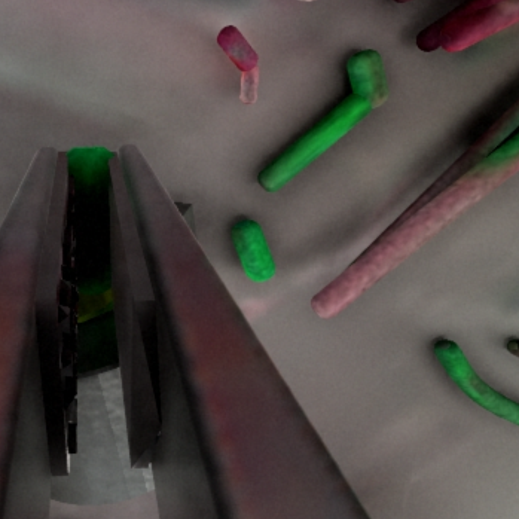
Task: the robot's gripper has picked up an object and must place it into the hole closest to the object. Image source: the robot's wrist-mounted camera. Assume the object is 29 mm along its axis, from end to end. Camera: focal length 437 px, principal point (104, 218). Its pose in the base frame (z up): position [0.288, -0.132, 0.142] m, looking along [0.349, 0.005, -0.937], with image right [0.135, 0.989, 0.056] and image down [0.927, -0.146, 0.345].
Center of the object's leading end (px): (92, 288)
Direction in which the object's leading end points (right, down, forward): [0.03, 0.98, 0.21]

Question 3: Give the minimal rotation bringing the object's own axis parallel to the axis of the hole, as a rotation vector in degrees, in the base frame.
[-1, 8, 11]
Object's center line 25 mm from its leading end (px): (88, 166)

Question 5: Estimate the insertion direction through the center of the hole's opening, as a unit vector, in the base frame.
[1.00, 0.07, 0.00]

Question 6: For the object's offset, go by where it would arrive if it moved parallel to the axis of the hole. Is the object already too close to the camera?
Yes
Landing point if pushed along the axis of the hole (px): (95, 300)

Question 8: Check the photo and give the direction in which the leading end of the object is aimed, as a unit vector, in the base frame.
[0.98, -0.12, 0.14]

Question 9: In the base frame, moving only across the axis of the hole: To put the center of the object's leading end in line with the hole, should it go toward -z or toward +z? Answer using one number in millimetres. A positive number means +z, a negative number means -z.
-3.3

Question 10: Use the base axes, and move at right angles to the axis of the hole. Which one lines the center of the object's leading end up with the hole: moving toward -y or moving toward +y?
-y
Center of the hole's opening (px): (79, 295)

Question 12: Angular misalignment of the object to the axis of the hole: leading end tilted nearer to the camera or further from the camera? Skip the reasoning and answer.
Nearer

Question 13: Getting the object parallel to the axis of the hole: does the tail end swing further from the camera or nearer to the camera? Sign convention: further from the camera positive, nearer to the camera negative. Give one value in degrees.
-7
